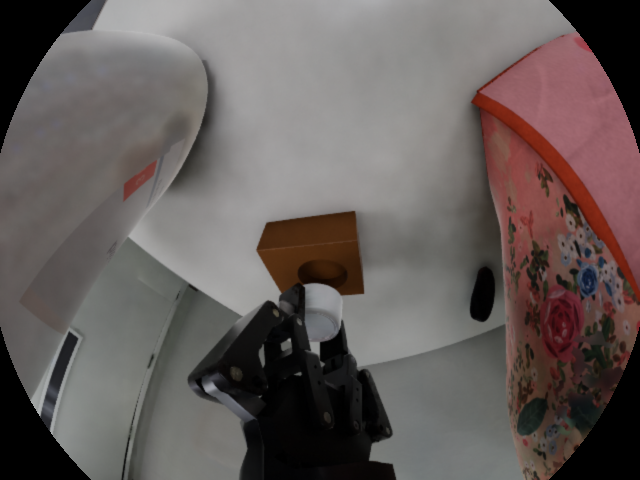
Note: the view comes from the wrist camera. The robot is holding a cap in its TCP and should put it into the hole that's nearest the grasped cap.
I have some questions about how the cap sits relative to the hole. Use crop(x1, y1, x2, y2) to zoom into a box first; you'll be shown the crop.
crop(260, 220, 400, 360)
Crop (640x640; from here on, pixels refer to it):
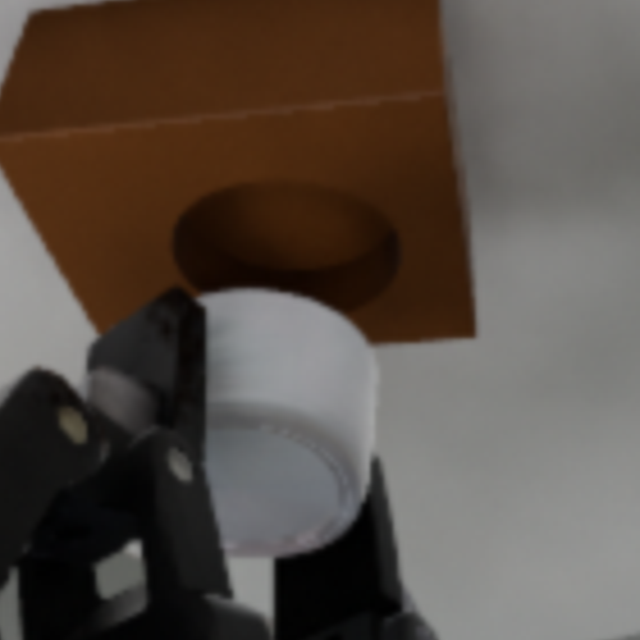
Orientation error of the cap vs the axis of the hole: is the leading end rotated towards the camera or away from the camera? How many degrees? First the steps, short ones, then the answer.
If it were straight, the cap would be seen about 59° from end-on
It's seen about 48° from end-on
Its tail end leans 59 - 48 = 11° towards the camera, so its leading end points away from the camera
Answer: Away, 11°
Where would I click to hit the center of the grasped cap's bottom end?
(256, 376)
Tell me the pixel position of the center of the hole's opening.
(287, 257)
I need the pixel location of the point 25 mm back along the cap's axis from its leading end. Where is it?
(243, 487)
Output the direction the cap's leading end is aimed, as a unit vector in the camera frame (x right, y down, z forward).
[0.07, -0.53, 0.84]
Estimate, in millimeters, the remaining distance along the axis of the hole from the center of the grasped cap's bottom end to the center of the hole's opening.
27.9 mm
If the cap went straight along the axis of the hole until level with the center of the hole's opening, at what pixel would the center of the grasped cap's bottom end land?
(268, 255)
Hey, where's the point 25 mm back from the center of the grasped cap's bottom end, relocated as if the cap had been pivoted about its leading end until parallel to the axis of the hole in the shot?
(243, 501)
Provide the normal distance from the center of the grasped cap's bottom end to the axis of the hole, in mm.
3.7 mm
